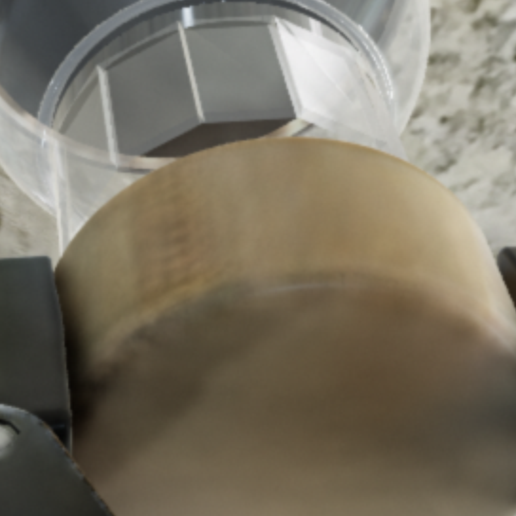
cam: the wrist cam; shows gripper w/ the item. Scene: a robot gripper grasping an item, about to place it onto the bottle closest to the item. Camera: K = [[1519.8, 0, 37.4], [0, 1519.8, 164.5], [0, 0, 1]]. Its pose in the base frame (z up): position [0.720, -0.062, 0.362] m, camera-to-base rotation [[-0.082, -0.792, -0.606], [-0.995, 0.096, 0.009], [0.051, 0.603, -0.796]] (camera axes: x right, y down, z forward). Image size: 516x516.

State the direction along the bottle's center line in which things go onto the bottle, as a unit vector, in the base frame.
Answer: [0.00, 0.00, -1.00]
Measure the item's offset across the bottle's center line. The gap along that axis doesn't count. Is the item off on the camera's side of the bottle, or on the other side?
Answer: the camera's side
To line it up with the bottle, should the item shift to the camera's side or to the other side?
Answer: the other side
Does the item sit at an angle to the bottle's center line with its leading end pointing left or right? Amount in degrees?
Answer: 1° right
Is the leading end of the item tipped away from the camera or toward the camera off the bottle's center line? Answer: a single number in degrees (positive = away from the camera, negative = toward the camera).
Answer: 1
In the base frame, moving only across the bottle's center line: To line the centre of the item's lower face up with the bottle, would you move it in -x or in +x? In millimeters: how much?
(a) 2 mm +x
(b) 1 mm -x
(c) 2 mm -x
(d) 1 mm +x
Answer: c
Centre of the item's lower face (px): (266, 317)
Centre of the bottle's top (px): (242, 258)
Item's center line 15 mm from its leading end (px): (288, 415)
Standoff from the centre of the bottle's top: 13 mm
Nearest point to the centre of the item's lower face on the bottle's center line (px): (260, 332)
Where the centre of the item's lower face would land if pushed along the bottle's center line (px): (248, 243)
